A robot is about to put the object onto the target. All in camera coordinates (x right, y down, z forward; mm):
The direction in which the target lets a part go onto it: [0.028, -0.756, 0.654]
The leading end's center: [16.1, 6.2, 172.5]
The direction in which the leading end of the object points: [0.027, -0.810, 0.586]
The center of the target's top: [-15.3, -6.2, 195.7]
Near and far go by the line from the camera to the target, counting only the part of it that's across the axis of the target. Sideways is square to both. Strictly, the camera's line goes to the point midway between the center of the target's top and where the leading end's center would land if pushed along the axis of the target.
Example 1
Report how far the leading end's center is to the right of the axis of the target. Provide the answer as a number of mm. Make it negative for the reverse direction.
31.9
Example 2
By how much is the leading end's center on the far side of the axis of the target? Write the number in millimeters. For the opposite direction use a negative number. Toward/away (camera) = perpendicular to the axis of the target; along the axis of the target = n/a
-10.2
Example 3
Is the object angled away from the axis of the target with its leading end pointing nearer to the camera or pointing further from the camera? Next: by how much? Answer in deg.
nearer, 5°
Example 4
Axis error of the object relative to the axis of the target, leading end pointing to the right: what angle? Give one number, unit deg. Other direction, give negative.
0
